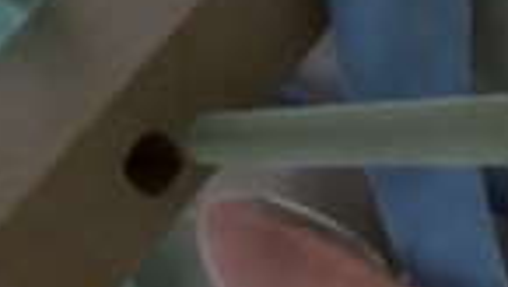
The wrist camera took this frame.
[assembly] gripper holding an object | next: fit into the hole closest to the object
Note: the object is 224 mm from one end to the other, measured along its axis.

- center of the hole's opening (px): (153, 164)
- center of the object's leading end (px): (200, 139)
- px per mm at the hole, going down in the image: 9.3
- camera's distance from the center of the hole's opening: 20.3 cm
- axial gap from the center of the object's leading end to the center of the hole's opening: 5.2 mm
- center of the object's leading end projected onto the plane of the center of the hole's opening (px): (171, 143)
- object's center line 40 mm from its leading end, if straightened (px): (458, 106)
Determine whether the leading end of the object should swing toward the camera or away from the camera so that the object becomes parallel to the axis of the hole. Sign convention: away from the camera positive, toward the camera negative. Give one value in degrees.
-3
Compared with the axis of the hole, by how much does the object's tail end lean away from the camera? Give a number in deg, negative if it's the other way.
-3
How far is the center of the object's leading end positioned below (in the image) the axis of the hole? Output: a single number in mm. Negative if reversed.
-2.0
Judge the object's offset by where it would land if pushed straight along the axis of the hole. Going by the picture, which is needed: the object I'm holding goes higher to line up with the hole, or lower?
lower
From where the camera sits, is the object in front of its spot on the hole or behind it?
behind
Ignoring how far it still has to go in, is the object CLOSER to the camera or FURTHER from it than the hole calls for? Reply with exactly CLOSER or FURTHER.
FURTHER
